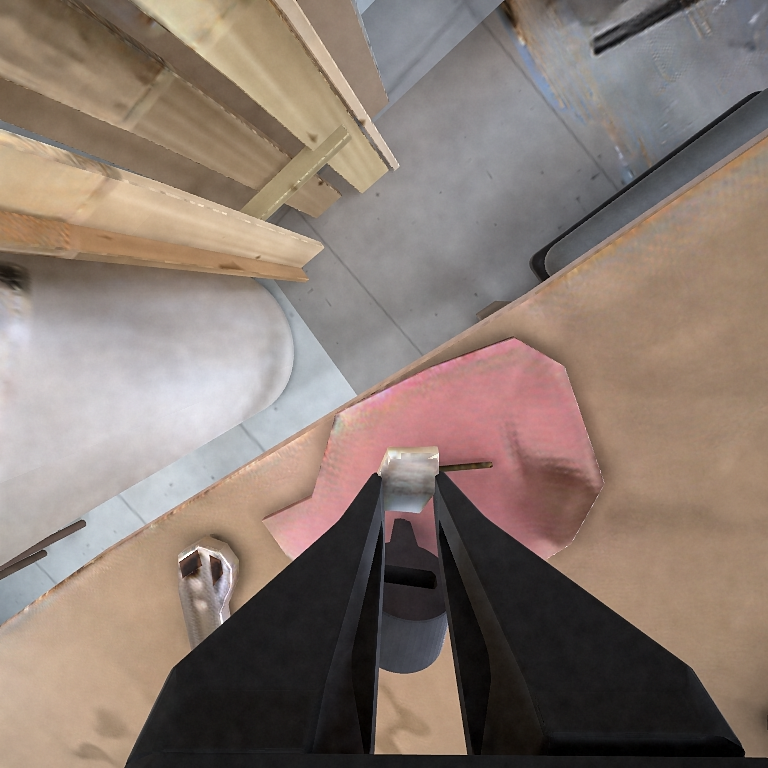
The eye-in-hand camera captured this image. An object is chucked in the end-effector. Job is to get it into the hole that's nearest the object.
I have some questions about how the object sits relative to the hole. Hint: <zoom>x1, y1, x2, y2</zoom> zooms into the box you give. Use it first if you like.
<zoom>210, 390, 510, 690</zoom>
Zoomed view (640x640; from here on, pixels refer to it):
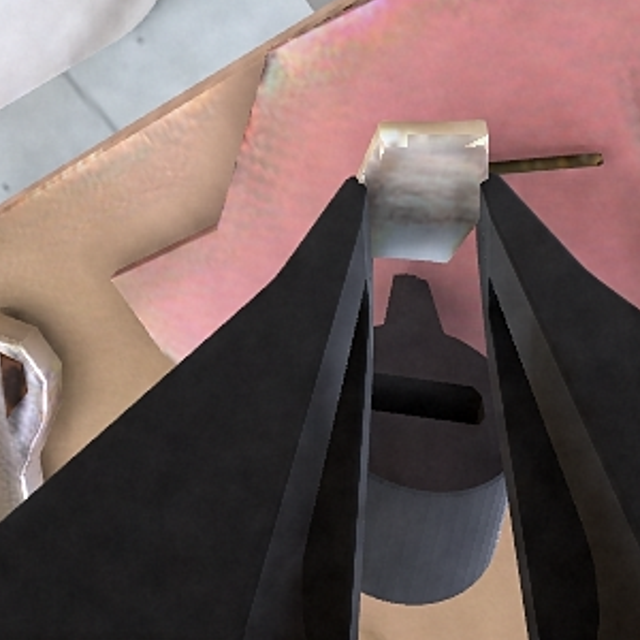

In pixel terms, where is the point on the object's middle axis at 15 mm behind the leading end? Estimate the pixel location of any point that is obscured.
x=424, y=184

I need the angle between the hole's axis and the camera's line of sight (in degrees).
48.3

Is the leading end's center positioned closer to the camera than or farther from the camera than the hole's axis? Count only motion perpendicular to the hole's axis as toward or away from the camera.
closer

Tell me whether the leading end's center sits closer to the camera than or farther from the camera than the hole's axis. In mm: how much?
8.5 mm closer

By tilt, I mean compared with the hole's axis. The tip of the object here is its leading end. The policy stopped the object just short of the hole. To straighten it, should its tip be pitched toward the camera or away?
Its tip should be pitched toward the camera.

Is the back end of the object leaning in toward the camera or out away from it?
toward

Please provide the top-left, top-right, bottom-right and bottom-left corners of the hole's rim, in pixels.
x=353, y=369, x=480, y=387, x=487, y=426, x=351, y=407

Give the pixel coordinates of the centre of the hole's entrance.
x=418, y=397

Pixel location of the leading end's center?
x=407, y=250

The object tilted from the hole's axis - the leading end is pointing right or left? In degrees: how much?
2.4° left

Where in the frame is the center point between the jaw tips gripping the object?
x=423, y=207

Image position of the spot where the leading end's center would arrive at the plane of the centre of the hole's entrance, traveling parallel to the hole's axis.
x=373, y=424

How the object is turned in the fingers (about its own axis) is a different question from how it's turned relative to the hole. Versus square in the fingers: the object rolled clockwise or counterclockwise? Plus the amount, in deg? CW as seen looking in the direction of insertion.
1.5° counterclockwise

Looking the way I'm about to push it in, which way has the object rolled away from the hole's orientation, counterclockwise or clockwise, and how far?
Counterclockwise, 3.9°.

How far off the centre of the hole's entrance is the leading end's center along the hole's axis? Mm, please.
33.2 mm

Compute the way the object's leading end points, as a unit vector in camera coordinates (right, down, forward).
[-0.13, 0.83, 0.55]
